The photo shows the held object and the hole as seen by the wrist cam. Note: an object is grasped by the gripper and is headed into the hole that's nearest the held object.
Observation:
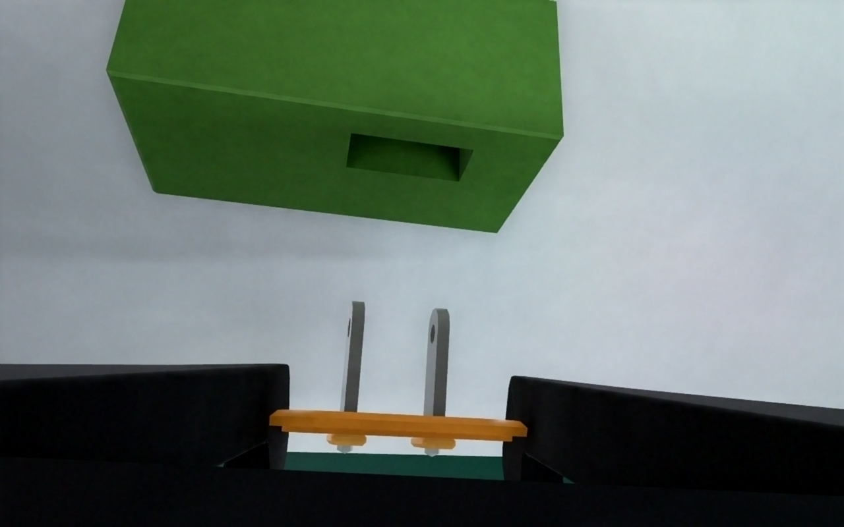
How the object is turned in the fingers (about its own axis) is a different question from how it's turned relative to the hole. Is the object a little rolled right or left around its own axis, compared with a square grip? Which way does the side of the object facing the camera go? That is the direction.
Right
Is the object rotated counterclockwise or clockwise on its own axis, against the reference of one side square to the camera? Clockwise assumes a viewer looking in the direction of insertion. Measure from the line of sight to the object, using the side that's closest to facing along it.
Clockwise
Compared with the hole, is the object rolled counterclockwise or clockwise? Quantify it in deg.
2° clockwise
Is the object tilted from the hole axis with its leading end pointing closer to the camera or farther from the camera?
Closer
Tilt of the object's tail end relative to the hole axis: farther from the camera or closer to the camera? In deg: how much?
8° farther
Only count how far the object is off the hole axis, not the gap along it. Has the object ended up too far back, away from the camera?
Yes
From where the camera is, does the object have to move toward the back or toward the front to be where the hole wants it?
front
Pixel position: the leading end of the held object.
(399, 305)
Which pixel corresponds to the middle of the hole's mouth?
(408, 158)
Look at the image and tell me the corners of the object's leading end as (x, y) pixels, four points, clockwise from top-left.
(353, 298), (450, 306), (441, 312), (348, 305)
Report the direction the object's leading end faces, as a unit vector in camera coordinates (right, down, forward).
[0.04, -0.97, 0.25]
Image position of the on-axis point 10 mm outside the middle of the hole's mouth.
(404, 221)
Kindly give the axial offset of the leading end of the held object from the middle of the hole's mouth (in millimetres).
18.7
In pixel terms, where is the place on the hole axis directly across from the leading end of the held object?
(401, 280)
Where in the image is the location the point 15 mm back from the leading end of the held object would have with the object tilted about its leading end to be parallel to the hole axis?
(393, 408)
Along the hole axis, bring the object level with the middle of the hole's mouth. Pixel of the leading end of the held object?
(405, 193)
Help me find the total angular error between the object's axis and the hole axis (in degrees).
8
